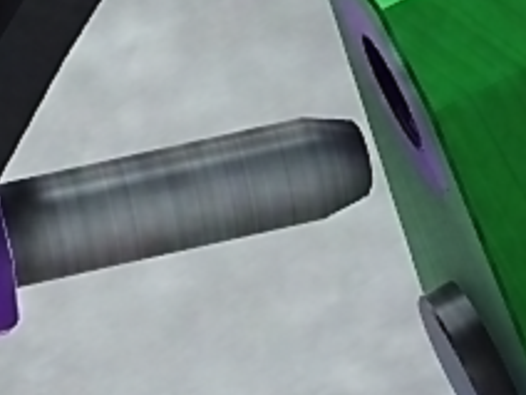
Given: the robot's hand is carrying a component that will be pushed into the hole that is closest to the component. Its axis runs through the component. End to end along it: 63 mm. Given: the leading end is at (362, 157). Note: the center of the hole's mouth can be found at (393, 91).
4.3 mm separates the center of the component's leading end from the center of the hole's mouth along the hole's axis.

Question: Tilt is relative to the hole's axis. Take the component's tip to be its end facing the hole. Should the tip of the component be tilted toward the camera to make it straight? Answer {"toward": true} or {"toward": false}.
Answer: {"toward": true}
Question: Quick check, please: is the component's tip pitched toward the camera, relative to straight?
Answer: No
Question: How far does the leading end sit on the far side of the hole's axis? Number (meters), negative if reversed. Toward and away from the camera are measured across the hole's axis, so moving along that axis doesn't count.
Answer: 0.001
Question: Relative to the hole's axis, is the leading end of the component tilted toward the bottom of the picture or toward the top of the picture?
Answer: down
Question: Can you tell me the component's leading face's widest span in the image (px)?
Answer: 87 px
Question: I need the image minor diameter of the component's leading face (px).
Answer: 19 px
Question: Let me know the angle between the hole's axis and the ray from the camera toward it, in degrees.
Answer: 82.3°
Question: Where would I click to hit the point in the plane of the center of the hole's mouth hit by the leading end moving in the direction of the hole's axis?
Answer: (411, 131)
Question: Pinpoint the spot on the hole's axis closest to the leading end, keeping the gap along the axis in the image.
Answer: (343, 117)
